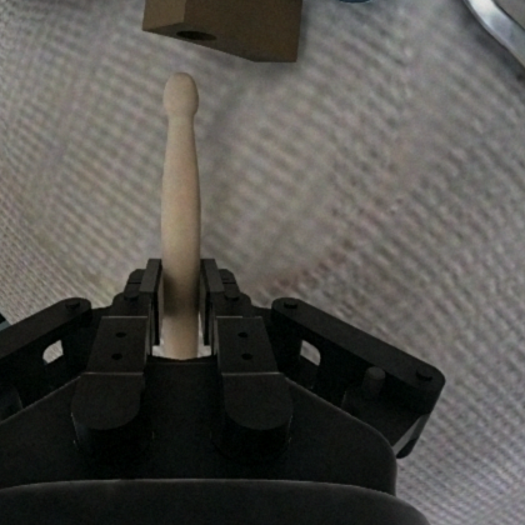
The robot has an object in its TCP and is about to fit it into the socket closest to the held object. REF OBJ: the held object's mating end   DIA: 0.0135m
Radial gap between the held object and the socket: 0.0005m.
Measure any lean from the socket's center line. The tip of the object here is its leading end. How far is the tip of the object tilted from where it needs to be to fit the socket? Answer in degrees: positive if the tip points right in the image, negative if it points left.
-7°

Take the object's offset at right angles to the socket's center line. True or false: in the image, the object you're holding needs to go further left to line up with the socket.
False

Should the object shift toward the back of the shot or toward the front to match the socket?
Toward the front

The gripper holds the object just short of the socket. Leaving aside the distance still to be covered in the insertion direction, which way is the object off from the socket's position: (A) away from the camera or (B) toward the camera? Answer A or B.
A

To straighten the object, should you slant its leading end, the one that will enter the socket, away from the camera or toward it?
toward

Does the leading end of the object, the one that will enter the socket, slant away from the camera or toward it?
away
